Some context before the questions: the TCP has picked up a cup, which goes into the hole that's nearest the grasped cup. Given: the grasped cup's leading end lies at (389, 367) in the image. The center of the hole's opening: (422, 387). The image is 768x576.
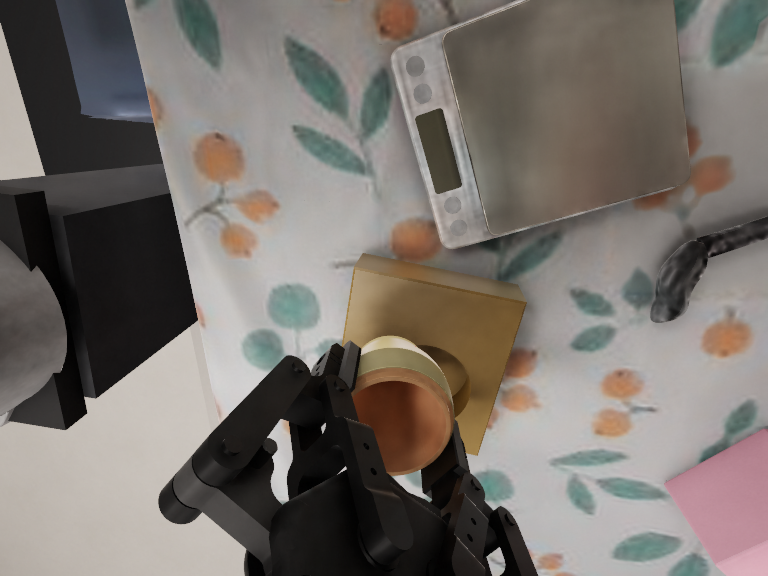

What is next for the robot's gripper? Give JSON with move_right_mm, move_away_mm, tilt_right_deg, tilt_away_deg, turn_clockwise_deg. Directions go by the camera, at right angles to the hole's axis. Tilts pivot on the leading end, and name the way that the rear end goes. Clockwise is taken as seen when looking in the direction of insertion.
{"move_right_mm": 19.9, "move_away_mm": 13.1, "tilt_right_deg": -7, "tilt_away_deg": 3, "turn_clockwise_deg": 0}
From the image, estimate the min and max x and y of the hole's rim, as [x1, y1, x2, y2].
[375, 345, 470, 427]
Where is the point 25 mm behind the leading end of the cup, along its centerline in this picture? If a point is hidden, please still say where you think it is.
(391, 391)
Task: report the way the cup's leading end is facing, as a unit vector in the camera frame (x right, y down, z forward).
[-0.01, -0.30, 0.95]
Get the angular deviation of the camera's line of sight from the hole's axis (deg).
33
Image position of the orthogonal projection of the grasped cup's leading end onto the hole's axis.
(421, 392)
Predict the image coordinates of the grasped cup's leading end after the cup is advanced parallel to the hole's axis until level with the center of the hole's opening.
(390, 363)
